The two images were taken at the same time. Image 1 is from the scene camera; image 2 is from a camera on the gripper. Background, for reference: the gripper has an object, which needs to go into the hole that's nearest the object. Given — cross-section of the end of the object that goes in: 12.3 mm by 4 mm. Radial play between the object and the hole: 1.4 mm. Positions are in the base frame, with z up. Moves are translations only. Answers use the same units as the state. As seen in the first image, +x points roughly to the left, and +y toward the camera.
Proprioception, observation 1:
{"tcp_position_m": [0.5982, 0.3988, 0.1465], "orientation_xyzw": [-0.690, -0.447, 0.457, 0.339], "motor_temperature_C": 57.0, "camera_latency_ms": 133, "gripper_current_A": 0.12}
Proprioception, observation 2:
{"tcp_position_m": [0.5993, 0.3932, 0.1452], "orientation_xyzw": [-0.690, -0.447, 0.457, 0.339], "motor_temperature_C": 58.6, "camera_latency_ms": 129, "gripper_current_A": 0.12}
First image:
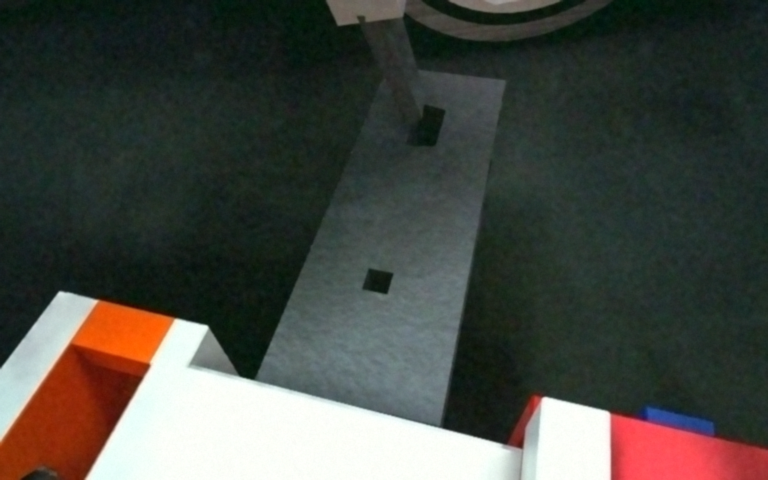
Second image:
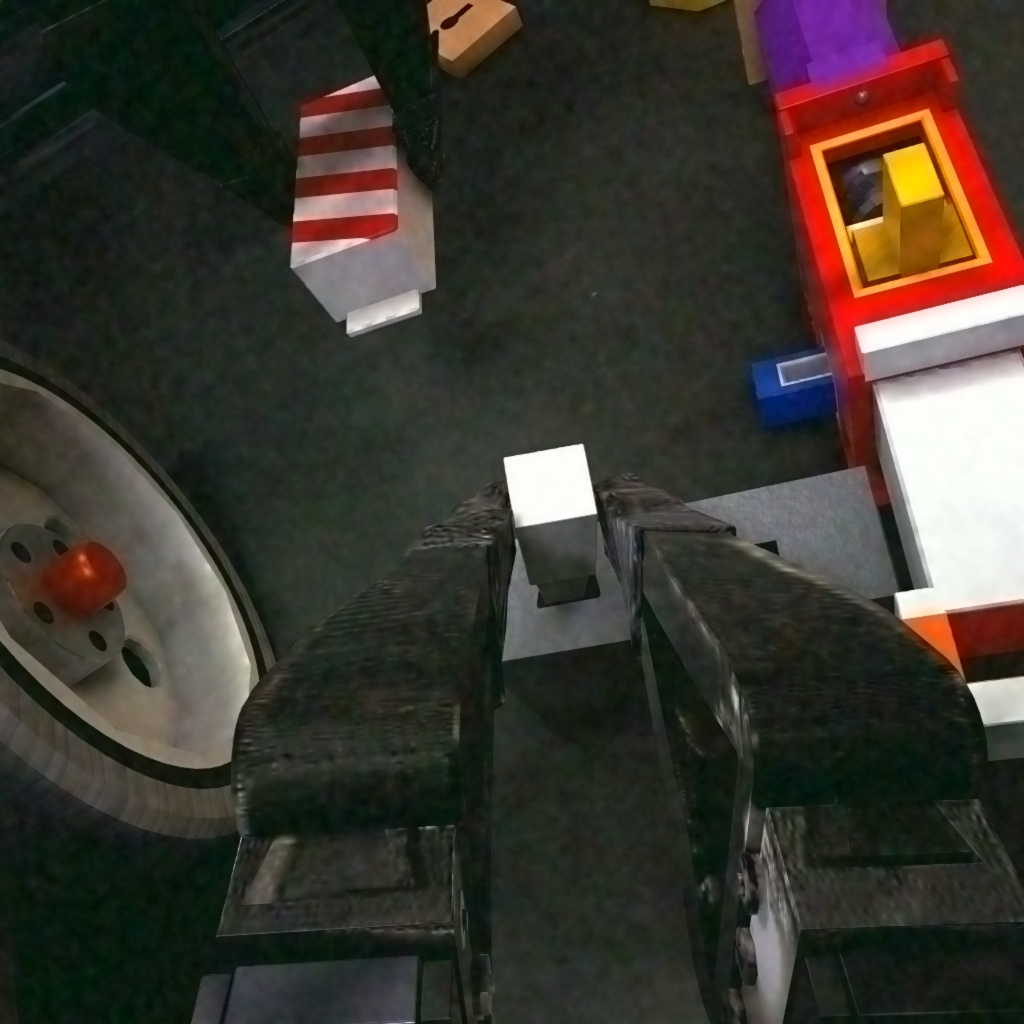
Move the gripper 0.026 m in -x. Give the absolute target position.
[0.5733, 0.3932, 0.1452]
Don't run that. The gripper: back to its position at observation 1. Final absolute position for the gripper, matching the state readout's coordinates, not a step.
[0.5982, 0.3988, 0.1465]
